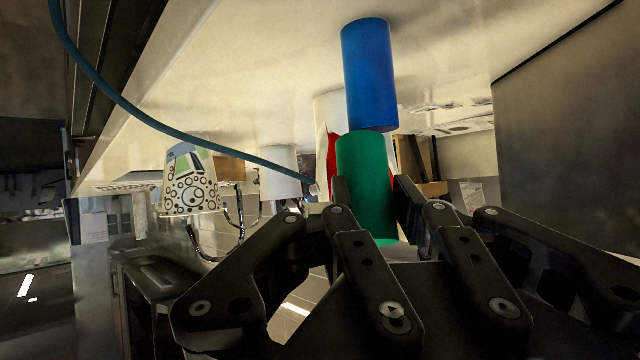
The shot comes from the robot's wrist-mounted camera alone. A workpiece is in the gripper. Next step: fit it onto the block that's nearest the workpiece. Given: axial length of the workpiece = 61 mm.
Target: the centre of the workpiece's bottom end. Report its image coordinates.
(359, 141)

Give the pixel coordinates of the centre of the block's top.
(373, 130)

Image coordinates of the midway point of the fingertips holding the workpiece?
(366, 191)

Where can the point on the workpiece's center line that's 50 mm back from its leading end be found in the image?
(368, 224)

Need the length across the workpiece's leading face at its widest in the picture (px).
50 px

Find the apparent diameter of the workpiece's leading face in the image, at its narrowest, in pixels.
23 px

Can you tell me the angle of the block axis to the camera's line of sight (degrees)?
81°

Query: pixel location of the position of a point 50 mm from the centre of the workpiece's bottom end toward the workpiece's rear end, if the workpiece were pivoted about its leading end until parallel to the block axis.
(367, 225)

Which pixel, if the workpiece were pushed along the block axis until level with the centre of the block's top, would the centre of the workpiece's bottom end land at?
(358, 132)

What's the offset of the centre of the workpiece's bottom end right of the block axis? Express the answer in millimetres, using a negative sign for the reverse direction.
-8.8

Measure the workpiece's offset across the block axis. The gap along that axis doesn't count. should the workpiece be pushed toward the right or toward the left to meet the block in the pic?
toward the right

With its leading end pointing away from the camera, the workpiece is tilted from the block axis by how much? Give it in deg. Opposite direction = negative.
20
